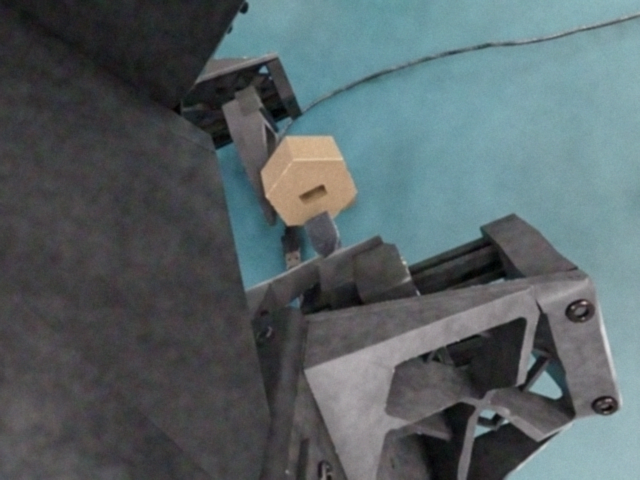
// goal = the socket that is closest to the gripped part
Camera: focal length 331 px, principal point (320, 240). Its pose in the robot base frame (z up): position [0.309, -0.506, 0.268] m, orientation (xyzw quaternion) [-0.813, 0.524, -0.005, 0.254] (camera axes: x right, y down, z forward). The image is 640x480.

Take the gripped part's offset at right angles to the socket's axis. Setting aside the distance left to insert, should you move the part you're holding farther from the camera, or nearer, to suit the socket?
Nearer
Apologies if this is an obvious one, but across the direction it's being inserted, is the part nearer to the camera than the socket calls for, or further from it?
further
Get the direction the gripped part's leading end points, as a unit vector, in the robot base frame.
[0.68, 0.73, -0.10]
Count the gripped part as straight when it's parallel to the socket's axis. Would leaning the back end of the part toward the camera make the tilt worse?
No
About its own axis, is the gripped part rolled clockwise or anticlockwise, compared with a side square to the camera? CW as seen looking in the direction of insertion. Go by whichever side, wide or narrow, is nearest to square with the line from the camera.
Anticlockwise
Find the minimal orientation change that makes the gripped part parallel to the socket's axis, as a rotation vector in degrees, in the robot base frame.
[-5, 4, -1]
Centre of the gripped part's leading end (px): (317, 219)
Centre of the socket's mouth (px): (313, 194)
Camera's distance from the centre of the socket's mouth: 22.5 cm
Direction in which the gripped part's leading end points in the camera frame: [-0.29, -0.77, 0.57]
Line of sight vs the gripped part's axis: 51 degrees
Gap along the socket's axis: 21.5 mm
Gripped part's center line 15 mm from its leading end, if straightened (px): (323, 235)
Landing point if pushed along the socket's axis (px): (310, 198)
